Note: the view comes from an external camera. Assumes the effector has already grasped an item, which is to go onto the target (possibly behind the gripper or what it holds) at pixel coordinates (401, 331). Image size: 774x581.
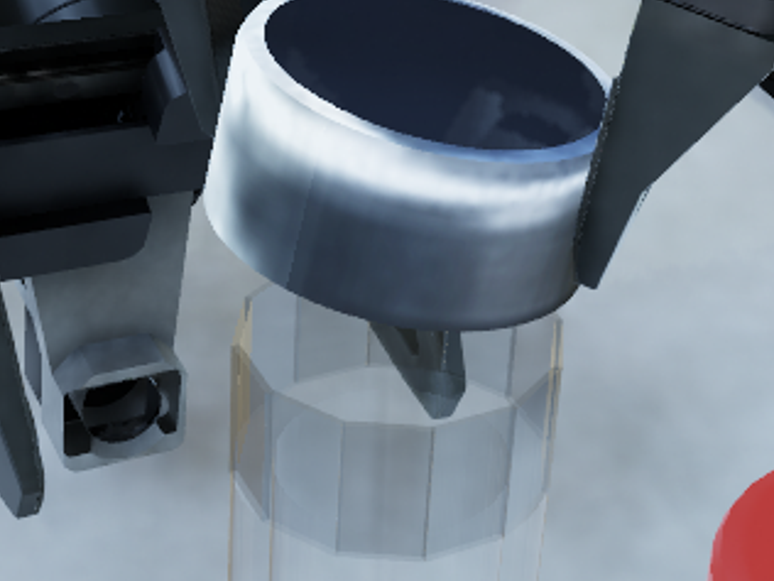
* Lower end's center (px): (398, 223)
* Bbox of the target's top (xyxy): [232, 246, 563, 430]
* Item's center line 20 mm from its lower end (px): (424, 121)
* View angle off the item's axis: 61°
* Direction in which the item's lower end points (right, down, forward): [-0.27, 0.88, 0.38]
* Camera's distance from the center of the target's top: 35.3 cm
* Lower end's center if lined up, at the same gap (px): (408, 212)
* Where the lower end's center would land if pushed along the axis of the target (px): (390, 343)
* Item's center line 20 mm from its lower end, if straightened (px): (404, 120)

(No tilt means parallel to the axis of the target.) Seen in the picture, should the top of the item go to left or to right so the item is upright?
left

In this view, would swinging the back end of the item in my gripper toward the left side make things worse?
No

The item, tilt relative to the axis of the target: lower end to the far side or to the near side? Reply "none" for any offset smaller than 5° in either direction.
none

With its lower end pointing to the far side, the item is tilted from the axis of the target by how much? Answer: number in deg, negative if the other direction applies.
-1

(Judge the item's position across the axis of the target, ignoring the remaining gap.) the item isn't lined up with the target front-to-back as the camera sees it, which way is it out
forward, toward the camera

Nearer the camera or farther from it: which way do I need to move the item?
Farther from it.
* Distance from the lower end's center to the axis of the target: 0.0043 m
